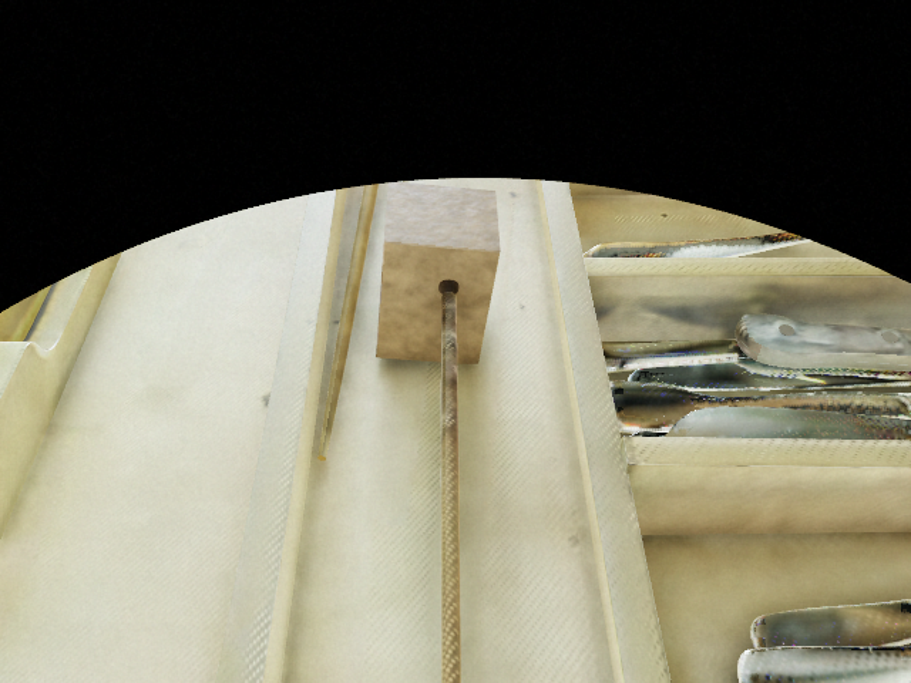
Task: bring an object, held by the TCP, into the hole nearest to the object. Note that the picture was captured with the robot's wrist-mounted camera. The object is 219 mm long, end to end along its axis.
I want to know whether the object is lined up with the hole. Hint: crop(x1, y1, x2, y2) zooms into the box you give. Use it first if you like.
crop(390, 210, 540, 360)
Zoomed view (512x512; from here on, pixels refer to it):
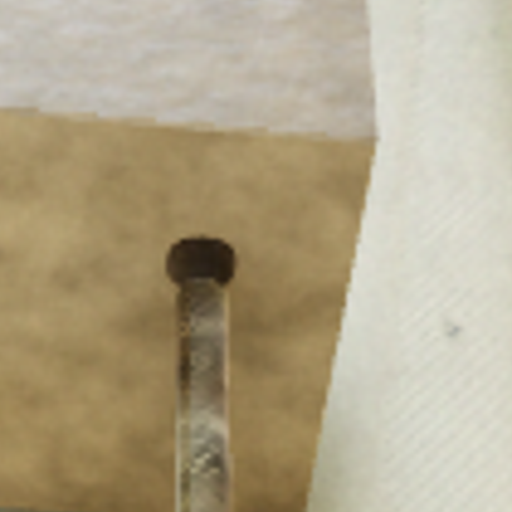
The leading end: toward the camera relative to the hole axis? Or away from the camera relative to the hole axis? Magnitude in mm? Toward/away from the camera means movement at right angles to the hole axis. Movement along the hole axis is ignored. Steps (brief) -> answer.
Leading end at (201, 294), hole at (201, 263)
Gap along the axis ≈ 1.5 mm
Pushed straight in, it lands at (201, 284)
Its miss has a component of 20.8 px away from the camera
Scale that way ≈ 7.37 px/mm
Offset = 20.8 / 7.37 = 2.8 mm
So: away, 2.8 mm
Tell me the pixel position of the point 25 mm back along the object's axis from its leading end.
(202, 464)
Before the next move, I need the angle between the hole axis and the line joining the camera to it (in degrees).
41°
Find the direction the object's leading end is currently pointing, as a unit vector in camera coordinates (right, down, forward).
[-0.01, -0.69, 0.72]
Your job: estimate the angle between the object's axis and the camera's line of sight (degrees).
41°
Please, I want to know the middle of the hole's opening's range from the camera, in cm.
29.2 cm
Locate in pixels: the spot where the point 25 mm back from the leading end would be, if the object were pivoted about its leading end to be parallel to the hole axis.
(203, 467)
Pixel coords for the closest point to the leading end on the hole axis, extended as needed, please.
(201, 273)
